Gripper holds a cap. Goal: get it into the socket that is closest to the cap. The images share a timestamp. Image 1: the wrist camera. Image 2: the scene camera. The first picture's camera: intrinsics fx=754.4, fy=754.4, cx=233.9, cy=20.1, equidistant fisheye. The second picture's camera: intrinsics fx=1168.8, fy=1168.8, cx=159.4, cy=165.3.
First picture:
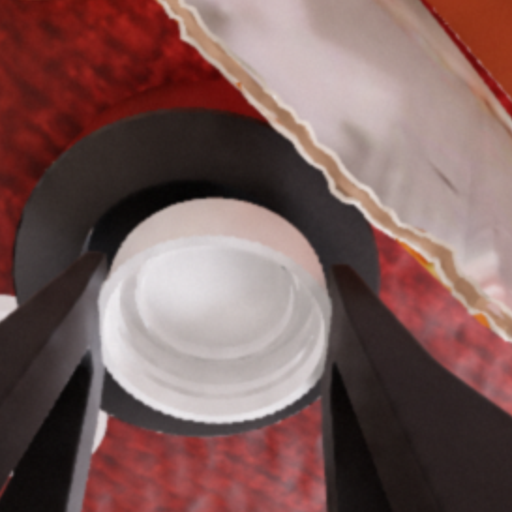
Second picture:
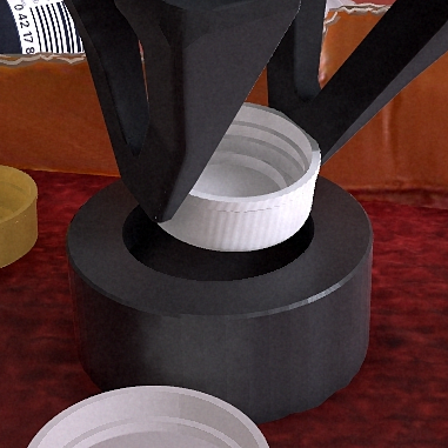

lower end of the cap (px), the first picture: (217, 285)
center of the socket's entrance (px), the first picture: (193, 290)
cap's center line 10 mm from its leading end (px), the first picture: (214, 323)
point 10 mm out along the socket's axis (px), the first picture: (188, 318)
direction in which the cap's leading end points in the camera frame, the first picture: [0.02, -0.24, 0.97]
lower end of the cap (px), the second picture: (227, 203)
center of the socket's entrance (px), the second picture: (217, 227)
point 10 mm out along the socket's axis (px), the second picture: (216, 184)
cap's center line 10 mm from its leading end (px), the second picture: (230, 163)
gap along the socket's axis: 3.0 mm
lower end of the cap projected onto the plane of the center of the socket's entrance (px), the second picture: (227, 216)
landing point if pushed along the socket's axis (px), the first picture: (218, 278)

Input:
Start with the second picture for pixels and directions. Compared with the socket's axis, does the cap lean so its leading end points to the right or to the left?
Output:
left

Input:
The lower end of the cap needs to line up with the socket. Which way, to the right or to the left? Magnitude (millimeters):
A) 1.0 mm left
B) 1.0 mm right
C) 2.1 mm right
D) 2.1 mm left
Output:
D

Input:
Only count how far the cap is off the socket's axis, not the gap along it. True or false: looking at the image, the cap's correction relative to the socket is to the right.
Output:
False

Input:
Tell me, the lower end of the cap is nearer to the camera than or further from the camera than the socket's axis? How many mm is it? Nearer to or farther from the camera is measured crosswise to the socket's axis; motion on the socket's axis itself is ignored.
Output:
4.3 mm further

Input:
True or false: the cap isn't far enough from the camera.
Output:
False

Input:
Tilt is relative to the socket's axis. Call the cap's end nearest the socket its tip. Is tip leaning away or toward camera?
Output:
away

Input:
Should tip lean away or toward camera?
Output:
toward

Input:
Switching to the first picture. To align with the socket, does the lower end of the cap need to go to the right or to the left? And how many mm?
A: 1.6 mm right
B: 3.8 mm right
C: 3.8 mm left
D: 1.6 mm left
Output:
C

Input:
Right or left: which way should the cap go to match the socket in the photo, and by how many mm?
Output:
Left, 3.8 mm

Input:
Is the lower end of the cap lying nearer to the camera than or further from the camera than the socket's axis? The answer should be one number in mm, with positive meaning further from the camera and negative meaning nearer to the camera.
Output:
-2.9

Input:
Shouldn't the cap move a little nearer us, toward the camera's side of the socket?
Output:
No
